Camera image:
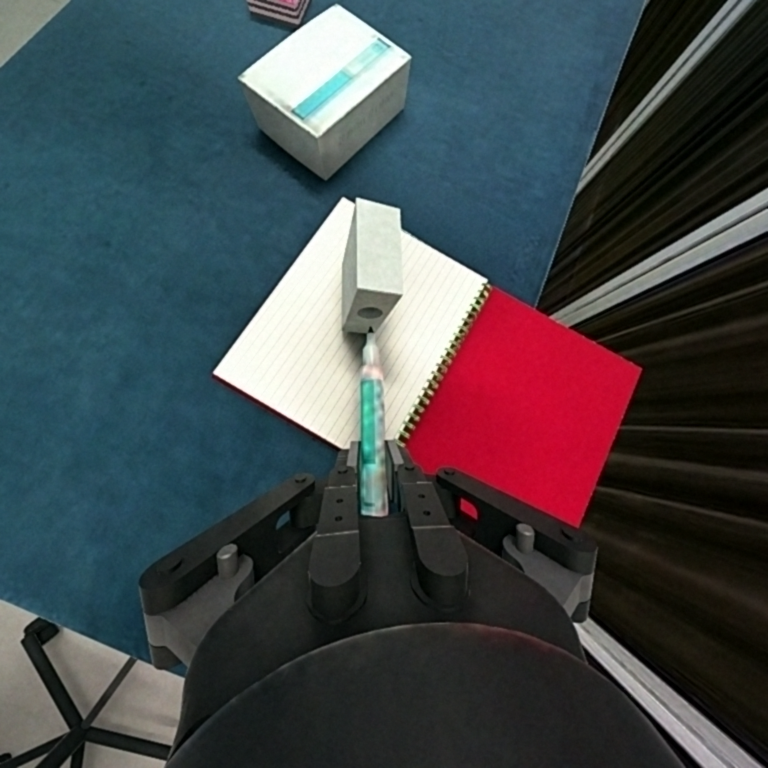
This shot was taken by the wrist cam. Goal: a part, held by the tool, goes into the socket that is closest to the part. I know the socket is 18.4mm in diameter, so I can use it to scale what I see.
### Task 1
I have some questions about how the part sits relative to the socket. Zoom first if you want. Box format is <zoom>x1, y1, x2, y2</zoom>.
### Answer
<zoom>310, 280, 430, 400</zoom>
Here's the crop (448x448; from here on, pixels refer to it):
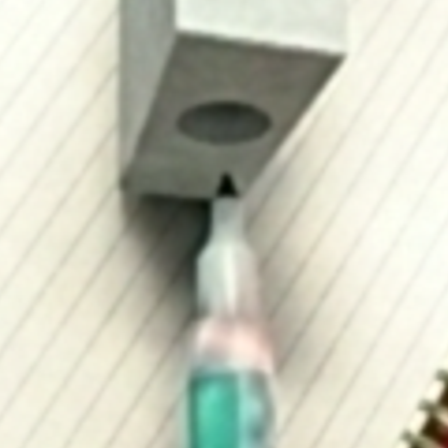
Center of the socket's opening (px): [224, 124]
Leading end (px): [226, 174]
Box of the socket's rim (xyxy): [176, 101, 271, 144]
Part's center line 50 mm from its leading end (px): [231, 419]
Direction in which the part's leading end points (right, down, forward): [-0.03, -0.98, 0.21]
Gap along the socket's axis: 6.9 mm
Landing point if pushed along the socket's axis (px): [226, 142]
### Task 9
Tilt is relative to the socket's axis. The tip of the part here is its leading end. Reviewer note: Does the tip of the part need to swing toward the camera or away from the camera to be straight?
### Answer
The tip needs to swing 3° toward the camera.
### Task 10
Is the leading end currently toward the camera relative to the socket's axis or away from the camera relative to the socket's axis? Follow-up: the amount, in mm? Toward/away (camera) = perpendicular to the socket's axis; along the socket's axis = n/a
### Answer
Away, 8.1 mm
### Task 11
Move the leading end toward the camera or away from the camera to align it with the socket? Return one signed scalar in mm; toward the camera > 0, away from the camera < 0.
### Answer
8.1
